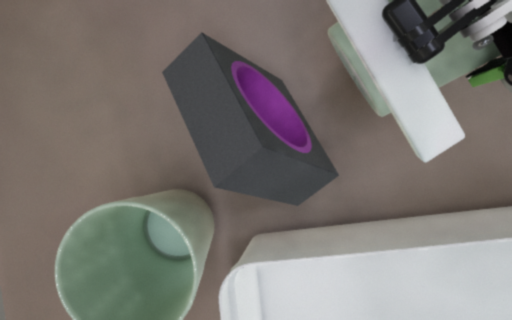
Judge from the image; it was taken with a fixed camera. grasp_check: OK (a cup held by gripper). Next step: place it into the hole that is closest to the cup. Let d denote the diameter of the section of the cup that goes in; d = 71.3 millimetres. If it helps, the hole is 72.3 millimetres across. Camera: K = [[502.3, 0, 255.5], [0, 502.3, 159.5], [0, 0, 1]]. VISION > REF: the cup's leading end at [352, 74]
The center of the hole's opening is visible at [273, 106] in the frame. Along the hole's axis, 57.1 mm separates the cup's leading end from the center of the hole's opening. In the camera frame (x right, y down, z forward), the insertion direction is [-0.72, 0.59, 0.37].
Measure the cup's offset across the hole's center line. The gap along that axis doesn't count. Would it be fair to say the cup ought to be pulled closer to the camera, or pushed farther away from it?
pushed

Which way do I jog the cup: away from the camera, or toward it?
away

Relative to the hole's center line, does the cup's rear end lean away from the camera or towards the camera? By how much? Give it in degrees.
away, 12 degrees

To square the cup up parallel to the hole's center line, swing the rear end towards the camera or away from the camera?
towards

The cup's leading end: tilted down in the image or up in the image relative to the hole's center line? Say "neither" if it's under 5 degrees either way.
up

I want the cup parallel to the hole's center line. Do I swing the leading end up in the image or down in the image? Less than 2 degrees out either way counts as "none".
down
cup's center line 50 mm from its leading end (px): [422, 31]
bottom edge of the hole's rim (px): [306, 145]
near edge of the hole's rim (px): [259, 115]
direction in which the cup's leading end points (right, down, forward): [-0.84, 0.52, 0.17]
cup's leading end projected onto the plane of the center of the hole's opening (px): [287, 128]
